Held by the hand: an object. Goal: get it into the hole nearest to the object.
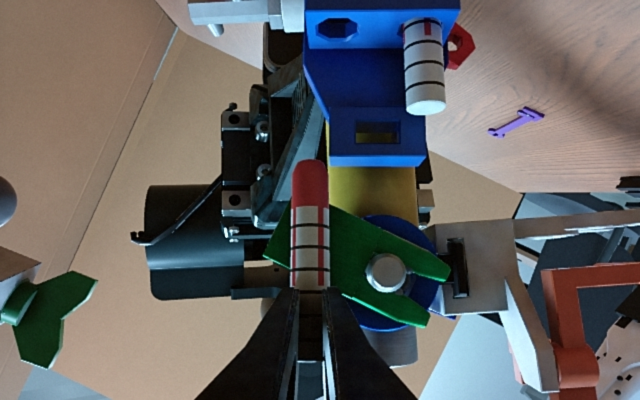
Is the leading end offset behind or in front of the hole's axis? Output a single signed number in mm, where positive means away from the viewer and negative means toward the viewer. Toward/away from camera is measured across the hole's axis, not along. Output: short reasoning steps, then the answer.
Leading end at (310, 163), hole at (337, 29)
Gap along the axis ≈ 31.6 mm
Pushed straight in, it lands at (310, 43)
Its miss has a component of 13.0 px away from the viewer
Scale that way ≈ 2.05 px/mm
Offset = 13.0 / 2.05 = 6.3 mm
=> 6.3

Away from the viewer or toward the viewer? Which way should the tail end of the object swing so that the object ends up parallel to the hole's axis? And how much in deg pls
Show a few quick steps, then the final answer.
If it were straight, the object would be seen about 77° from end-on
It's seen about 71° from end-on
Its tail end leans 77 - 71 = 6° toward the viewer, so its leading end points away from the viewer
=> 6° away

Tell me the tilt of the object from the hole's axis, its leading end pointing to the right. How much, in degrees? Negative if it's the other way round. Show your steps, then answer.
Leading end at (310, 163)
30 mm back along its center line: (310, 286)
If it were straight, that would be at (310, 286)
The difference has a component of 0.1 px to the right
At about 4.29 px/mm, that's 0.1 / 4.29 = 0.0 mm
Its tail end leans asin(0.0 / 30) = 0° that way
=> 0

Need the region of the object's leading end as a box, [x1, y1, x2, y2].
[294, 157, 326, 168]

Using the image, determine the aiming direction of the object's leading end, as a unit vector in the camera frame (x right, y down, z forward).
[0.00, -0.97, 0.25]

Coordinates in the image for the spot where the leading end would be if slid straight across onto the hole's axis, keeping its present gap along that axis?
(339, 156)
